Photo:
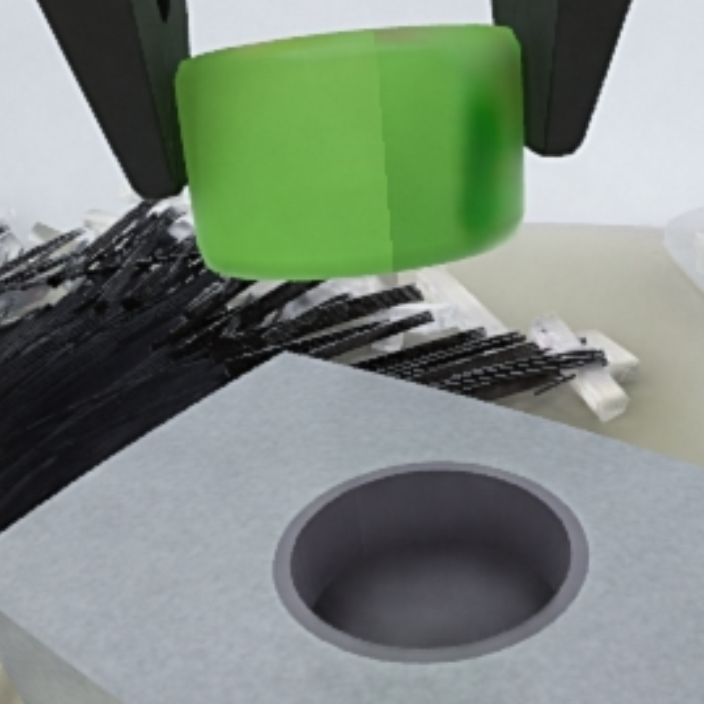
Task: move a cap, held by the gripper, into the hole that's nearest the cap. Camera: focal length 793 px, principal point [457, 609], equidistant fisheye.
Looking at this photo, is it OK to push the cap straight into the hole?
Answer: No. Shift the cap 4.3 mm right and 4.4 mm to the near side. Then slide it straight in.

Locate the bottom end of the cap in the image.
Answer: [361, 232]

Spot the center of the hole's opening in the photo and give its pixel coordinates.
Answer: [430, 546]

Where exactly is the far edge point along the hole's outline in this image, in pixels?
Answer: [420, 470]

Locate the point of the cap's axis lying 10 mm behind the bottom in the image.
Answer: [352, 129]

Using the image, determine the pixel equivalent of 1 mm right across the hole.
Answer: 9.0

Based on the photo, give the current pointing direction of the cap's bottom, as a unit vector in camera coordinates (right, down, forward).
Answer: [0.04, 0.75, 0.66]

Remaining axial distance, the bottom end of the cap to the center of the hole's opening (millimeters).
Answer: 34.6 mm

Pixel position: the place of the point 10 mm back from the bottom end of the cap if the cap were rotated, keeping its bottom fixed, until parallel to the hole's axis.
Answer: [353, 129]

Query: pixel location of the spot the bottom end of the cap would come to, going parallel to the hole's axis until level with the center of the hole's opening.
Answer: [390, 526]
